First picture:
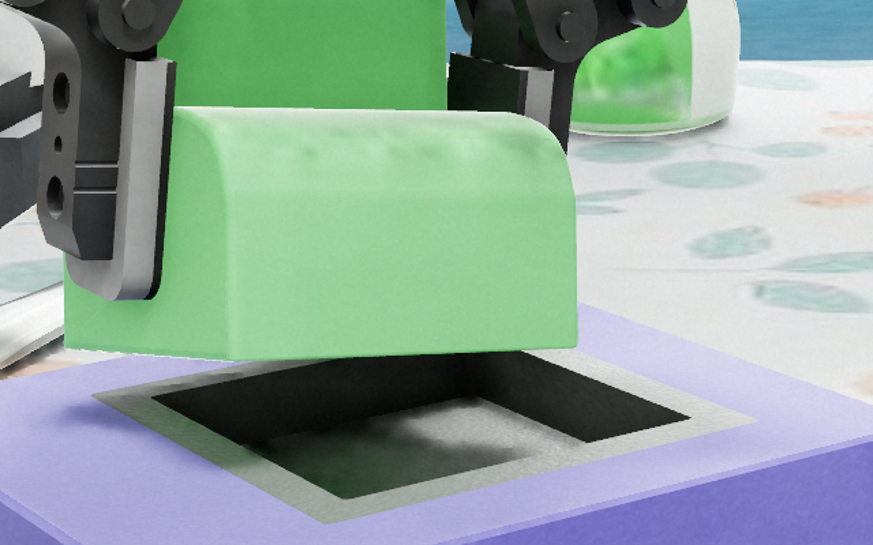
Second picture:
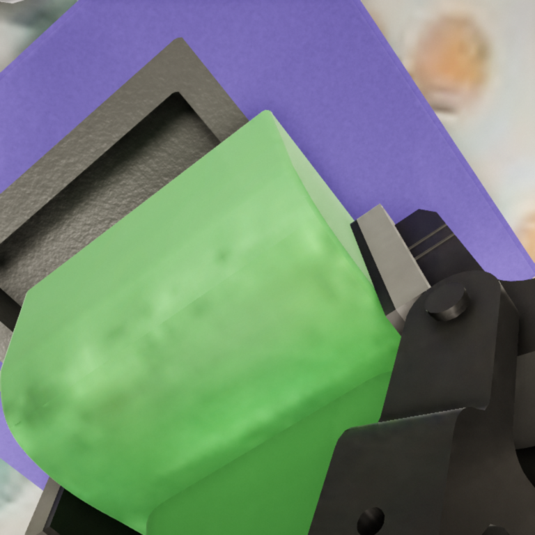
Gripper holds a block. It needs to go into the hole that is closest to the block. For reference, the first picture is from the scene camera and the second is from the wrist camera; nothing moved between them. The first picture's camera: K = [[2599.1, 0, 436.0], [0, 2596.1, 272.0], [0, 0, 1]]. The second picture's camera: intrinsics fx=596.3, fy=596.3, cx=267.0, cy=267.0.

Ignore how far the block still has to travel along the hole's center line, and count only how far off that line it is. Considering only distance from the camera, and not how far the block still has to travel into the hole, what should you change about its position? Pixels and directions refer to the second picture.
Move it farther from the camera
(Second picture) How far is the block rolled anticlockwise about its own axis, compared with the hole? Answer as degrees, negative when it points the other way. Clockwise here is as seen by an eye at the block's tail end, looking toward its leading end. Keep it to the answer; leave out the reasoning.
-1
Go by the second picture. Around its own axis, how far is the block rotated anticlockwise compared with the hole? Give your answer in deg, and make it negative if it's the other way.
-1
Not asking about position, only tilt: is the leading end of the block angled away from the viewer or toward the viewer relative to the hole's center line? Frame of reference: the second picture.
Toward
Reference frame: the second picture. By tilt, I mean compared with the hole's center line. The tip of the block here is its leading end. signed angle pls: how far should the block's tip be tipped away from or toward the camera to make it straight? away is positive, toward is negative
+14°
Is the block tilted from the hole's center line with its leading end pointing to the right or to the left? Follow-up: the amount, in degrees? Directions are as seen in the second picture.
Left, 1°
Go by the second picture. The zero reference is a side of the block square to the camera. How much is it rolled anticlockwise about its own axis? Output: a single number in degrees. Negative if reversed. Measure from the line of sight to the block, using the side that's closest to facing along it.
31
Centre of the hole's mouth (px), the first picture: (414,407)
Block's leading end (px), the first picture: (315,348)
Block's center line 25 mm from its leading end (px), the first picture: (313,193)
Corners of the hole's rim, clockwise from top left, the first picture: (148,397), (472,331), (694,418), (344,500)
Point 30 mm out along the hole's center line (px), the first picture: (409,227)
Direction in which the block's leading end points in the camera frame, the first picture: [0.01, 1.00, 0.01]
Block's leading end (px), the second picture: (236,301)
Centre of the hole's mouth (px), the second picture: (165,293)
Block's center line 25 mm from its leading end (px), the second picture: (248,384)
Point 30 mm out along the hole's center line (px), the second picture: (159,355)
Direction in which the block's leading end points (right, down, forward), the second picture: [-0.13, -0.56, 0.82]
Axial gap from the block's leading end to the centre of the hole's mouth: 10.3 mm
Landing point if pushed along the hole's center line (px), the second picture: (233,284)
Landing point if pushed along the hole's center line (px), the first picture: (317,409)
